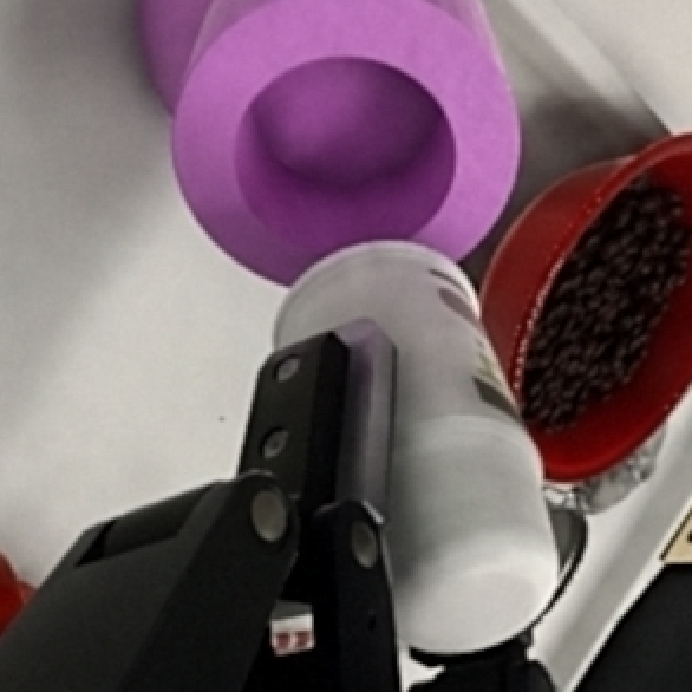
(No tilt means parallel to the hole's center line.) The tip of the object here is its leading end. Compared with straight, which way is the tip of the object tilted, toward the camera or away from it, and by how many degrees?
Away from the camera, 7°

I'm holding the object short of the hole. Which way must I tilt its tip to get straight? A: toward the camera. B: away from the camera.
A

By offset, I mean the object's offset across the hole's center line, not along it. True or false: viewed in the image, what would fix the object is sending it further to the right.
False

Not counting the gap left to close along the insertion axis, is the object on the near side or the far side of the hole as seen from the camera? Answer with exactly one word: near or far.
far

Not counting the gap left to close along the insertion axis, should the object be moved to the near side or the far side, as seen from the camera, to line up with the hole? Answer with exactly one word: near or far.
near

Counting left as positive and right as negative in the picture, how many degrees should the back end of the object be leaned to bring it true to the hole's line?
11°

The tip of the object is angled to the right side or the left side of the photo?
It is angled to the left side.

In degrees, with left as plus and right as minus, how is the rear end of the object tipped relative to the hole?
-11°
